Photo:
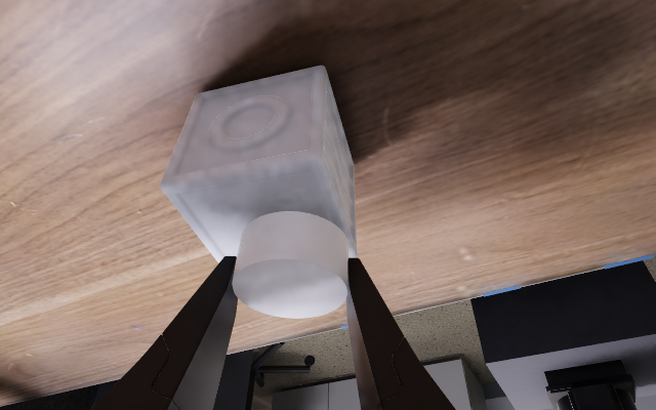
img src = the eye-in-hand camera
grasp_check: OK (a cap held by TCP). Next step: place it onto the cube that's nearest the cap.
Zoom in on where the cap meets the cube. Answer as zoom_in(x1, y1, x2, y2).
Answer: zoom_in(120, 10, 520, 410)
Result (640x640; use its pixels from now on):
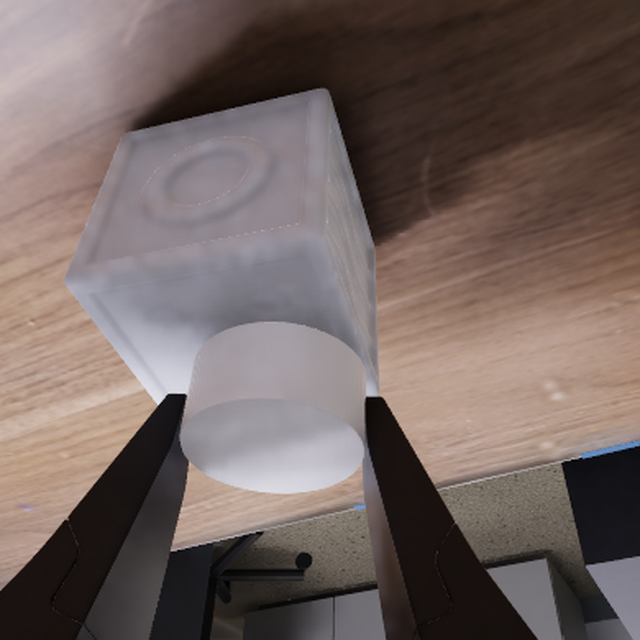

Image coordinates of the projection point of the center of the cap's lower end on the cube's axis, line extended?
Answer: (231, 365)

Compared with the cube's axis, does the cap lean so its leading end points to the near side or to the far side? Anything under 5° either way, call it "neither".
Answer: neither

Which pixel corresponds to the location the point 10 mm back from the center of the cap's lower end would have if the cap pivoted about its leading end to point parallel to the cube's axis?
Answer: (276, 416)

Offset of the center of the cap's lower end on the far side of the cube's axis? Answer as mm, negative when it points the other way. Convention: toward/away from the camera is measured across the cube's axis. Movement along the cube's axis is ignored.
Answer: +2.2

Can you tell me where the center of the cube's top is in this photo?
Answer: (234, 345)

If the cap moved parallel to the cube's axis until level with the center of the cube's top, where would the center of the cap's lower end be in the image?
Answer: (282, 357)

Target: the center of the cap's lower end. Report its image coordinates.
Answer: (280, 377)

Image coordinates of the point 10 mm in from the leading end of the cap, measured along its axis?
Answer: (275, 417)

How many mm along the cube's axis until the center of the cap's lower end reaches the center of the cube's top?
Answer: 5.5 mm

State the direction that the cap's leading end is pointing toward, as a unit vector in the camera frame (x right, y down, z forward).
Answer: [0.04, -0.75, 0.66]
